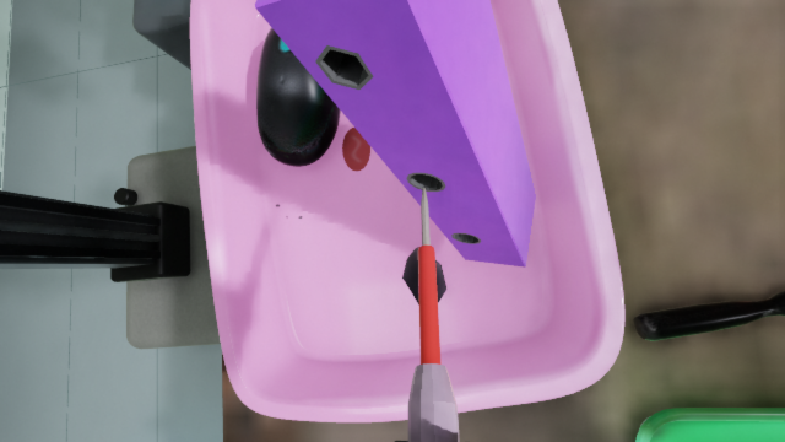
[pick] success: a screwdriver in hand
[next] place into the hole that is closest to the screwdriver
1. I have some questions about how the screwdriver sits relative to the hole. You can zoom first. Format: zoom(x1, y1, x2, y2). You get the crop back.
zoom(360, 150, 490, 280)
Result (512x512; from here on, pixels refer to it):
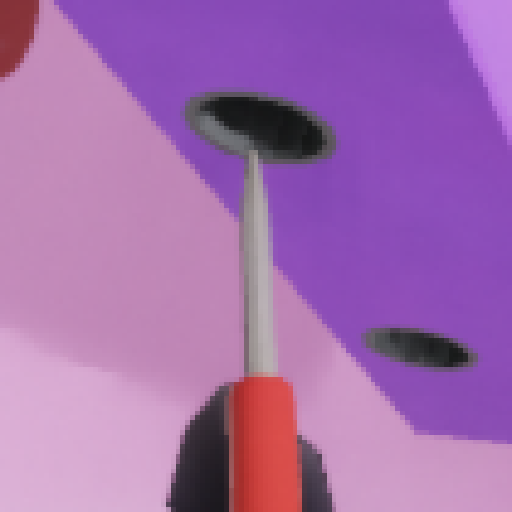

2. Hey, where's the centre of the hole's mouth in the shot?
x=259, y=129

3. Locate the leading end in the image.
x=252, y=153

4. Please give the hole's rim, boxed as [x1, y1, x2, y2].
[195, 96, 324, 159]

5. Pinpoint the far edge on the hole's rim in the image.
x=252, y=156

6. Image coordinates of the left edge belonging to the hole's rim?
x=195, y=113

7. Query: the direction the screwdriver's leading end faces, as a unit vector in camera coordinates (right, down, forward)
[0.02, -0.82, 0.57]

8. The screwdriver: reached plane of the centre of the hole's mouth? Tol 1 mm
Yes

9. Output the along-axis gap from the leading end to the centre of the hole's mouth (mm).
1

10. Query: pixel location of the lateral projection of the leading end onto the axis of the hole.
x=257, y=137

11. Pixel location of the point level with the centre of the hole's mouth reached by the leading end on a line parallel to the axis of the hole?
x=254, y=145

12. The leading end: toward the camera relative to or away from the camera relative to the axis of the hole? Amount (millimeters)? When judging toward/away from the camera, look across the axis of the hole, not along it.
3 mm away

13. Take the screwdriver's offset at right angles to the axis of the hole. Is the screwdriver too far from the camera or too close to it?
Too far from the camera, by 3 mm.

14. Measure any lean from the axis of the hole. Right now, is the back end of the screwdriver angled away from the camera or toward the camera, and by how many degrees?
Toward the camera, 16 degrees

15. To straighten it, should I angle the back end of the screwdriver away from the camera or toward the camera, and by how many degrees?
Away from the camera, 16 degrees

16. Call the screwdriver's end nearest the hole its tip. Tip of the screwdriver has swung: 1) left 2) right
1

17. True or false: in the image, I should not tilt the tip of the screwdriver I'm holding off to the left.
True

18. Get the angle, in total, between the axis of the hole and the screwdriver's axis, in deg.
20
